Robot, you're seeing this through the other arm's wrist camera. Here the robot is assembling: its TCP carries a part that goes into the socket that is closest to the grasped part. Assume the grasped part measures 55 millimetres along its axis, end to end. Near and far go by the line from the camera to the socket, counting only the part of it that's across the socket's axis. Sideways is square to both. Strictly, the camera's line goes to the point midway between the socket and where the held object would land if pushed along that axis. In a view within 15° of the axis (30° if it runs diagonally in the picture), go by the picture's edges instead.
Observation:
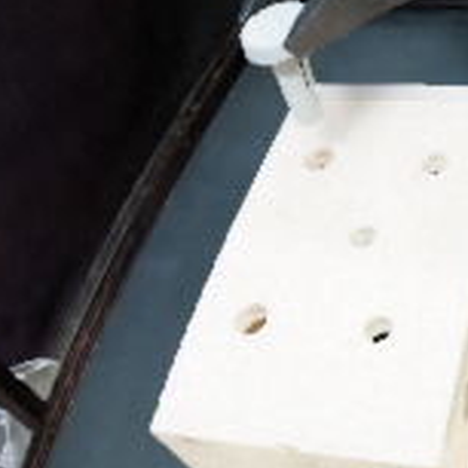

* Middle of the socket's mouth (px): (318, 158)
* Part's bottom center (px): (309, 116)
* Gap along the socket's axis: 25.7 mm
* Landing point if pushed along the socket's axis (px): (323, 155)

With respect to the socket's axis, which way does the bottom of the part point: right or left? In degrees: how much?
1 deg right

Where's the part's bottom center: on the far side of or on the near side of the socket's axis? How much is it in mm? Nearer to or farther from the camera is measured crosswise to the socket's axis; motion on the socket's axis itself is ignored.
Hard to tell from this view: probably between 5.0 mm to the near side and 5.0 mm to the far side. A closer look or another angle would help.
